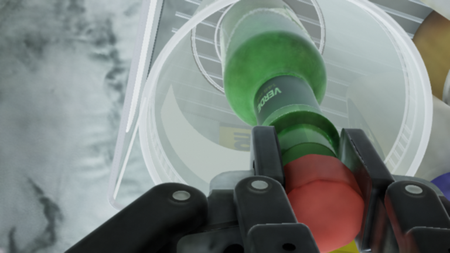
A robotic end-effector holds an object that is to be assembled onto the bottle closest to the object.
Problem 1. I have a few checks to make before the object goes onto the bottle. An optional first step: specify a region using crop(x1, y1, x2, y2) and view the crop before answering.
crop(250, 70, 410, 230)
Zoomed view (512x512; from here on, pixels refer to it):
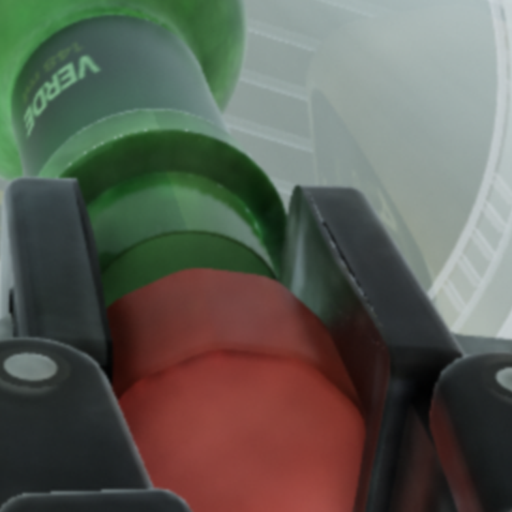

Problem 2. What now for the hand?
Shift the object 2.1 mm away from the camera. Then slide it straight on.
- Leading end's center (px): (202, 383)
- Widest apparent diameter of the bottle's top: 209 px
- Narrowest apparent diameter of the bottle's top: 178 px
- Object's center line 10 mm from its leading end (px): (221, 443)
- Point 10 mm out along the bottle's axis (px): (200, 377)
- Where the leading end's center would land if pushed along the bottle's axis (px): (177, 306)
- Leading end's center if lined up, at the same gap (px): (208, 402)
